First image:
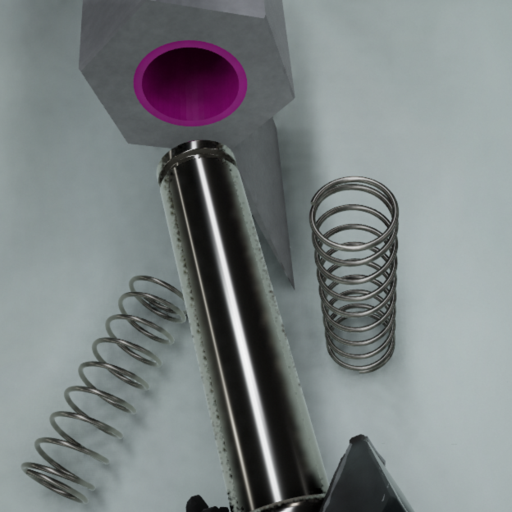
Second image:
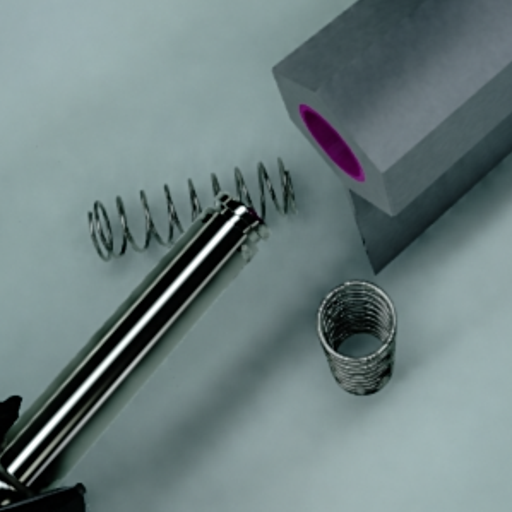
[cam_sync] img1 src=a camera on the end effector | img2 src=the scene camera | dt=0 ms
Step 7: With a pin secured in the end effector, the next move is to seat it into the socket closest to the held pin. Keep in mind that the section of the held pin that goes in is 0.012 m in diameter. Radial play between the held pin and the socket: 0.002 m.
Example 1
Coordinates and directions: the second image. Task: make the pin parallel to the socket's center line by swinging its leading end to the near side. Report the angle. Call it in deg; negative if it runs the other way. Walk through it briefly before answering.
If it were straight, the pin would be seen about 84° from end-on
It's seen about 83° from end-on
Its tail end leans 84 - 83 = 1° to the near side, so its leading end points to the far side
=> 1
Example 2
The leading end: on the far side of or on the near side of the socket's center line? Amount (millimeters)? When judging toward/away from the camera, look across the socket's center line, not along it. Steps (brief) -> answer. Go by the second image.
The second image: leading end at x=247, y=211, socket at x=331, y=143
The first image: leading end at x=195, y=165, socket at x=190, y=86
Let g be the gap along the axis, d the offset away from the second image's camera, and s the offset downward in the second image
s ≈ -0.3 mm
In the second image it looks 19.1 mm out along the axis: 0.98 g + 0.22 d = 19.1
In the first image it looks 11.4 mm out along the axis: 0.68 g + 0.72 d + 0.12 s = 11.4
Solving: g = 20.2 mm, d = -3.2 mm
=> Near side, 3.2 mm
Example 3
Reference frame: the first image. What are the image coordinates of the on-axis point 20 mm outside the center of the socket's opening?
x=194, y=178
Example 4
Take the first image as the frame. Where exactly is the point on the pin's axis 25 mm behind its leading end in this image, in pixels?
x=231, y=305
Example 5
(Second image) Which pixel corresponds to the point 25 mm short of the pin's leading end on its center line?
x=149, y=324
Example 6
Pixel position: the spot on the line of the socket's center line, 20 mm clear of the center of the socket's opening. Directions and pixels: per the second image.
x=249, y=212
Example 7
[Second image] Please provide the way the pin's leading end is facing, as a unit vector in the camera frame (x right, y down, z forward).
[0.63, -0.72, 0.29]
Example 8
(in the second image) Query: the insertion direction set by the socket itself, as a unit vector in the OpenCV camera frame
[0.74, -0.61, 0.27]
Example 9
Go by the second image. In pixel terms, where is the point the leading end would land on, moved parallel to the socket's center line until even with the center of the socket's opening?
x=333, y=139
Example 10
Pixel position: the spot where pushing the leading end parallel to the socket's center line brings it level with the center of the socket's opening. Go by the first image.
x=191, y=69
